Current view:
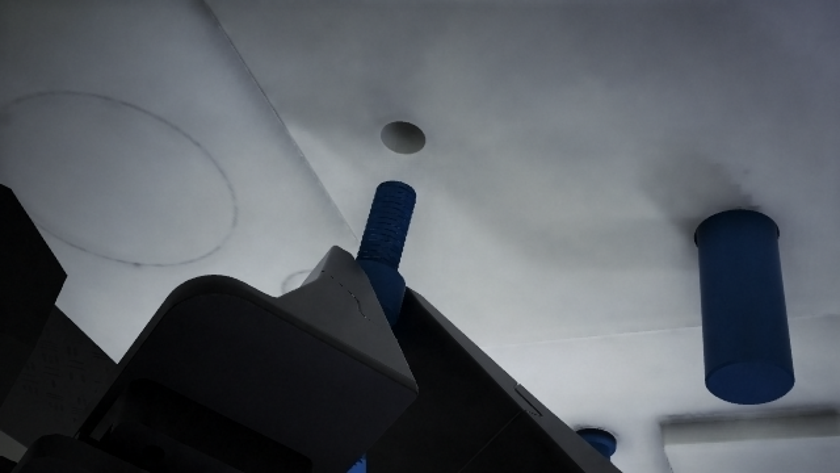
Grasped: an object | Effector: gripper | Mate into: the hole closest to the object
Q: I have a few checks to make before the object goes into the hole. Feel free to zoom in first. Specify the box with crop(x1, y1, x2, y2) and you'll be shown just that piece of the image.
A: crop(250, 40, 500, 290)
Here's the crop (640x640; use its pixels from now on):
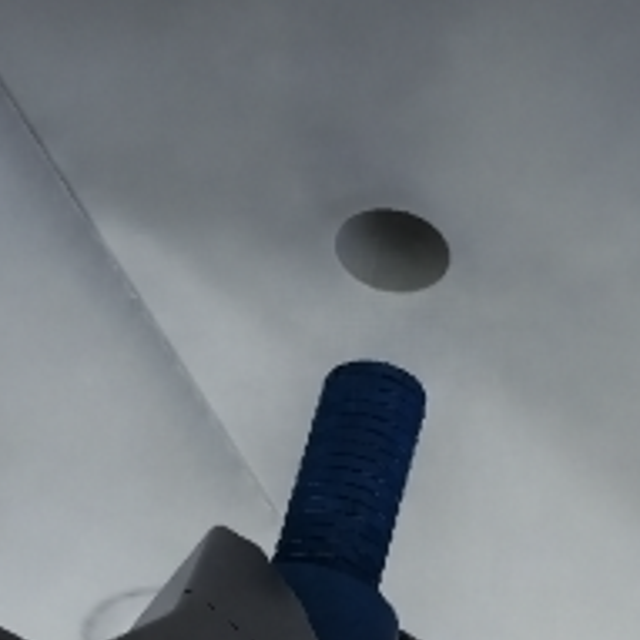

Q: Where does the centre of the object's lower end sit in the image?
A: [376, 391]

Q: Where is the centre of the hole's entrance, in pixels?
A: [391, 252]

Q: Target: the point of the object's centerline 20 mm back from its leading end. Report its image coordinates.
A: [316, 607]

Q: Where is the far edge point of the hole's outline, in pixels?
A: [383, 291]

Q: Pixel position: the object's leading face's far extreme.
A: [370, 421]

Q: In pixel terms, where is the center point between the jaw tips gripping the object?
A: [301, 624]

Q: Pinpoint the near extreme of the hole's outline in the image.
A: [399, 212]

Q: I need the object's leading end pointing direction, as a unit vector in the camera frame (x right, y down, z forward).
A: [0.20, -0.81, 0.55]

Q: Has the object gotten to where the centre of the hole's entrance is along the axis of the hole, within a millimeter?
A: No

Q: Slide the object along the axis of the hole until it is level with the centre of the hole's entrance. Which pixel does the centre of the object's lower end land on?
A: [395, 295]

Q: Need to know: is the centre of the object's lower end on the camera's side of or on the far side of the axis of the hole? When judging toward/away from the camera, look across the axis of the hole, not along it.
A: Far side

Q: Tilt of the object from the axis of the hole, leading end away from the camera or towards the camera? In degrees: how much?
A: Towards, 6 degrees

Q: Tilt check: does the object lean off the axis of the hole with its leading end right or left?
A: Right

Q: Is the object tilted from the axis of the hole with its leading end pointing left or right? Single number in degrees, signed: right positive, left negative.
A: 3
